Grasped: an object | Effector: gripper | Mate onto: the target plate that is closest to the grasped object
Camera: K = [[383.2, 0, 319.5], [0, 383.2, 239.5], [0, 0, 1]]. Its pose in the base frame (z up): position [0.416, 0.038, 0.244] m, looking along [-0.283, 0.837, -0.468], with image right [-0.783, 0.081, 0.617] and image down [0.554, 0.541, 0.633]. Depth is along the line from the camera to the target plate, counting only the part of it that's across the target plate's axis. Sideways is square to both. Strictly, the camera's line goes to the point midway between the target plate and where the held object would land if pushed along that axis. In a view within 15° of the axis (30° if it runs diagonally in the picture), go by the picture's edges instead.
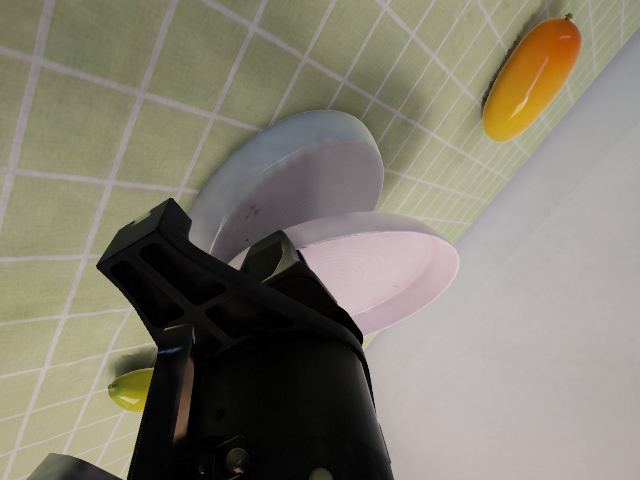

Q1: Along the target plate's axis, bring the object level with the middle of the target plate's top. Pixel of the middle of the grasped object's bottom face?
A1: [298, 248]
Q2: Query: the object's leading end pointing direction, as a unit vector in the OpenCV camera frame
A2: [-0.24, -0.82, 0.52]
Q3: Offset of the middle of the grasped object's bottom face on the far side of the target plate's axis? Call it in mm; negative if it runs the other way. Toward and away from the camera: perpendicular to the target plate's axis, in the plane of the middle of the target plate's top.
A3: 7.1
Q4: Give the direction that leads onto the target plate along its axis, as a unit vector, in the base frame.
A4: [0.00, 0.00, -1.00]
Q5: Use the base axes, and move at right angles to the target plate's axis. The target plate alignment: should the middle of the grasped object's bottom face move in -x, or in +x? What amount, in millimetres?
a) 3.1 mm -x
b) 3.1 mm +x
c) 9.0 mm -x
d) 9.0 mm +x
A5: c
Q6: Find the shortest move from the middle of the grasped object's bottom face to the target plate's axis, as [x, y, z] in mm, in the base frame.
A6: [-9.0, -10.0, 0.0]
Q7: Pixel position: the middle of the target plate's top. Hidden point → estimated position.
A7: [305, 235]
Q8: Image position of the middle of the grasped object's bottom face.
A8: [326, 280]
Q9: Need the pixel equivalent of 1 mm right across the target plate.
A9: 1.3
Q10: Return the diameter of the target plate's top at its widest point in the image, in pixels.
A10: 220 px
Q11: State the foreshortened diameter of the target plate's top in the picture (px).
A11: 112 px
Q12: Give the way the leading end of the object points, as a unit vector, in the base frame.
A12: [-0.42, -0.02, -0.91]
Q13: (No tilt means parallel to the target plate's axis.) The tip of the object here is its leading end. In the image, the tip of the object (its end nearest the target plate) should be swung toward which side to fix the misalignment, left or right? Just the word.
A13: left
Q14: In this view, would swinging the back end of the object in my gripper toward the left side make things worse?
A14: Yes
